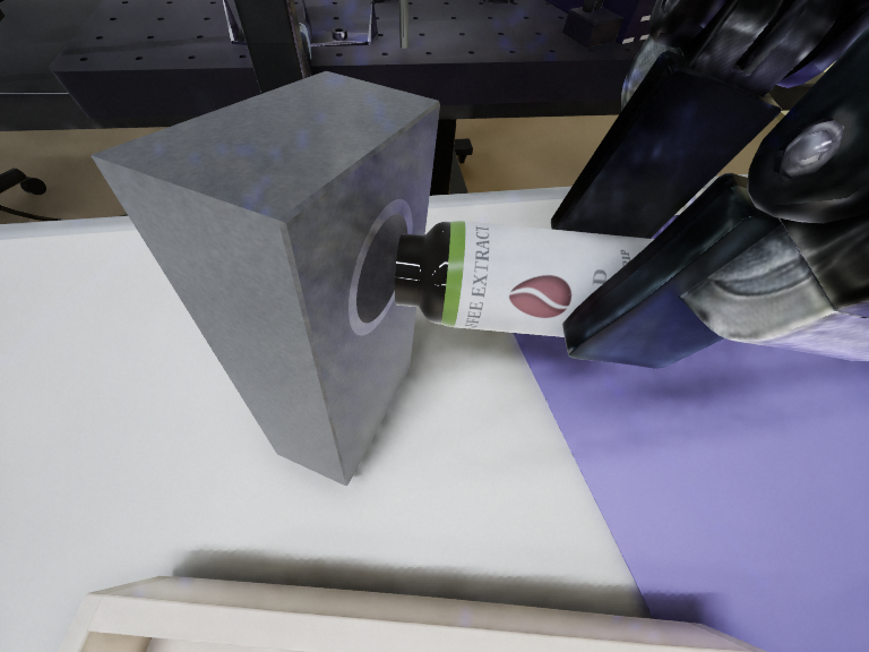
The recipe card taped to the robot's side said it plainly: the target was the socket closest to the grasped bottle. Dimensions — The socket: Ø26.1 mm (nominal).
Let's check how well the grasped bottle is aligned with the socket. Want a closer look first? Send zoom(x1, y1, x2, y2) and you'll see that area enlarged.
zoom(230, 50, 640, 460)
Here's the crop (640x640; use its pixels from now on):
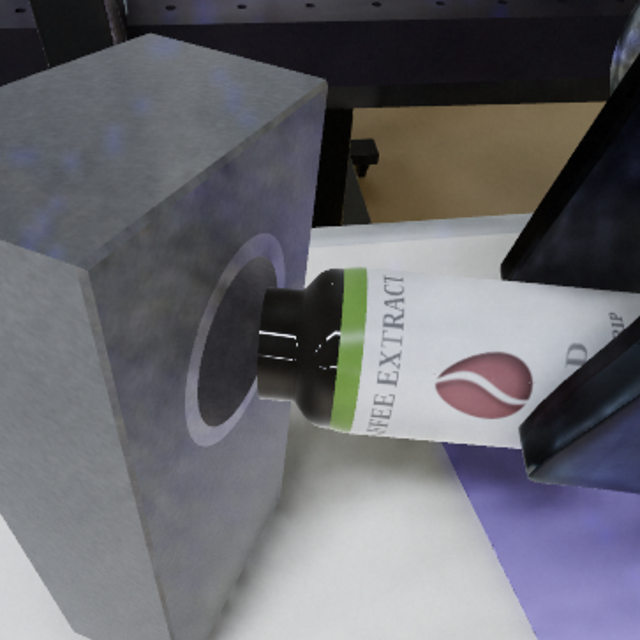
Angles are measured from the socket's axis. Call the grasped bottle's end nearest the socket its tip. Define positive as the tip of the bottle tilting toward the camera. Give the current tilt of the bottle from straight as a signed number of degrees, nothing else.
11.2
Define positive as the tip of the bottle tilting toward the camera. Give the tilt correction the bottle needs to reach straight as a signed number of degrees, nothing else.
-11.2
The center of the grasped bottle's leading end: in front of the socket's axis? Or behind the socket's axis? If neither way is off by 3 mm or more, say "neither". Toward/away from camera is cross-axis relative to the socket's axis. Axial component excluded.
neither
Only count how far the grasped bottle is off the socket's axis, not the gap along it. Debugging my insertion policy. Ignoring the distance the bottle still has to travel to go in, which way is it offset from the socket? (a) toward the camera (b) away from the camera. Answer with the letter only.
a
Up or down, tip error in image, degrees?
Down 14.0°
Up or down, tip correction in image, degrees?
Up 14.0°
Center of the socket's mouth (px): [241, 344]
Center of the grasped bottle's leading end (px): [264, 343]
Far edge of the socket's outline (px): [265, 352]
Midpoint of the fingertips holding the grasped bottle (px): [570, 375]
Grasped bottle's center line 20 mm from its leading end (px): [401, 356]
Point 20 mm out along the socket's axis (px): [367, 388]
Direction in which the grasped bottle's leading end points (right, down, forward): [-1.00, -0.09, -0.02]
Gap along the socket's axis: 3.8 mm
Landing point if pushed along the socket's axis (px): [240, 335]
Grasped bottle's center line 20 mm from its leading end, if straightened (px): [394, 389]
